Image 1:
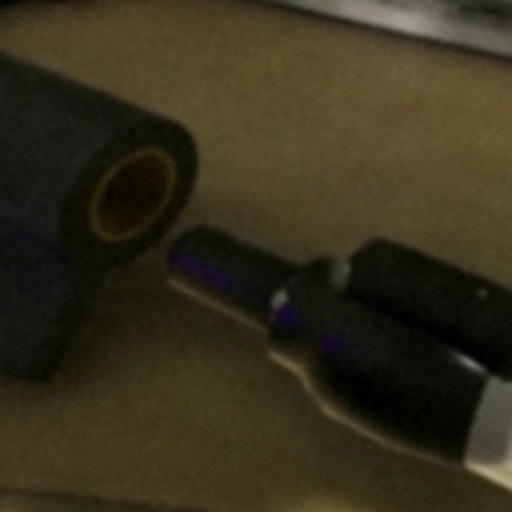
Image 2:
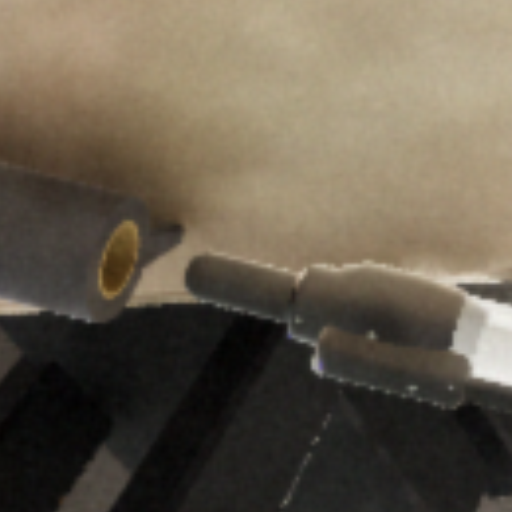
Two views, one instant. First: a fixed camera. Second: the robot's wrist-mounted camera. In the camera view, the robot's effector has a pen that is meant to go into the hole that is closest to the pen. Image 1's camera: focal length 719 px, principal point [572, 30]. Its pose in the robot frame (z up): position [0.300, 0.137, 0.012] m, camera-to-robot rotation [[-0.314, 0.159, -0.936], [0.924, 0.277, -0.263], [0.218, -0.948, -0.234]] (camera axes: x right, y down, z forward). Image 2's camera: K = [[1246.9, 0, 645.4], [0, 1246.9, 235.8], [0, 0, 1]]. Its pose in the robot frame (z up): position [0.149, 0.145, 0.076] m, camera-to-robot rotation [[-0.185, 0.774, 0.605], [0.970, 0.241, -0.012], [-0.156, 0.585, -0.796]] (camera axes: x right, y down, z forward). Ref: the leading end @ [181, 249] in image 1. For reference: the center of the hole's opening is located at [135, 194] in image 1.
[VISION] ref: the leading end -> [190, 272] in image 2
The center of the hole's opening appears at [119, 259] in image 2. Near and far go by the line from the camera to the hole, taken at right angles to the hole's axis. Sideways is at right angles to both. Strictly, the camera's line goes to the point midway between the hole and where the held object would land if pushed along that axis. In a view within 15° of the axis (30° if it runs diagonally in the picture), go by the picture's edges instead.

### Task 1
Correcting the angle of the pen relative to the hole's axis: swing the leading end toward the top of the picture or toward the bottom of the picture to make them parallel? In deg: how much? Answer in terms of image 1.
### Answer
0°
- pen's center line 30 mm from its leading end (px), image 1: [465, 381]
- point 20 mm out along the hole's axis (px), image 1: [305, 269]
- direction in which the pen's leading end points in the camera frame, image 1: [-0.92, -0.28, 0.27]
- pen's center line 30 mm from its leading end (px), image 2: [435, 333]
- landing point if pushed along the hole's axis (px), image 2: [129, 257]
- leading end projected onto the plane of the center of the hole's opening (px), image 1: [120, 221]
